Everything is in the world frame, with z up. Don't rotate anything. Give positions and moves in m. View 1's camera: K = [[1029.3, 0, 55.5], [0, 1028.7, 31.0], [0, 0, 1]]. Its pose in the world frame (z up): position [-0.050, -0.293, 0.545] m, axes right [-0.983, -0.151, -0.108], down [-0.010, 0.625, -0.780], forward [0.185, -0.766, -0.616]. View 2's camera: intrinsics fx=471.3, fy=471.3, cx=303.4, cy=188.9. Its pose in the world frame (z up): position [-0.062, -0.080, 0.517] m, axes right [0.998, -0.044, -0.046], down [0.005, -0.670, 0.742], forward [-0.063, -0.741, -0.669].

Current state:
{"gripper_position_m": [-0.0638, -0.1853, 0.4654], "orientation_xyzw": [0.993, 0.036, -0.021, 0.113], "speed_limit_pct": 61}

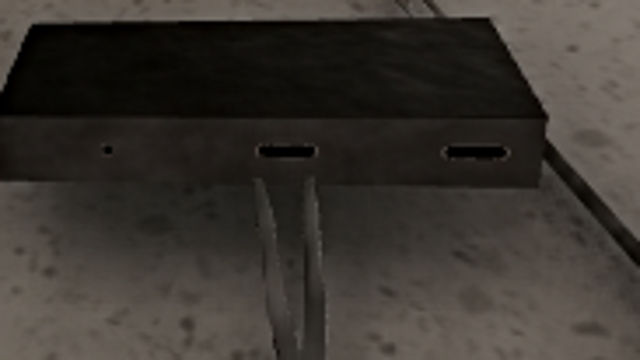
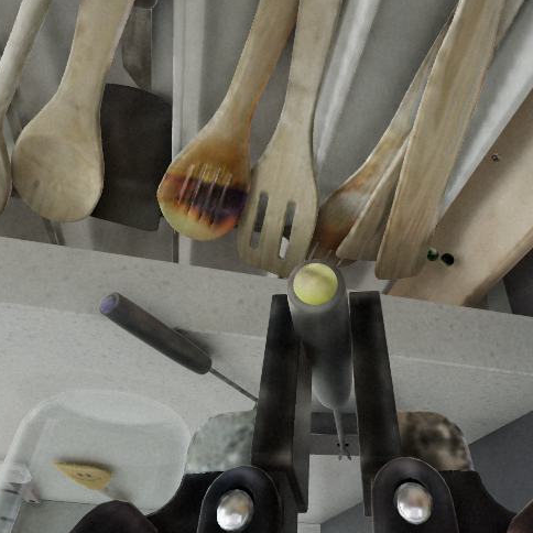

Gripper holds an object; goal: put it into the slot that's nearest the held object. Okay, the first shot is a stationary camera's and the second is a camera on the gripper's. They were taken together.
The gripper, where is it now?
[-0.0638, -0.1853, 0.4654]
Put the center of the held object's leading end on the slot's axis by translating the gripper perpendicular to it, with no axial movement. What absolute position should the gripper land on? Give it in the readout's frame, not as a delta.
[-0.0652, -0.1836, 0.4590]
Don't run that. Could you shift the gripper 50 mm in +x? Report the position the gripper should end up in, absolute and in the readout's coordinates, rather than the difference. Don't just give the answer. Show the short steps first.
Now at [-0.0638, -0.1853, 0.4654]
Move by [0.0500, 0.0000, 0.0000]
x: -0.0638 + 0.0500 = -0.0138
y: -0.1853 + 0.0000 = -0.1853
z: 0.4654 + 0.0000 = 0.4654
Final answer: [-0.0138, -0.1853, 0.4654]
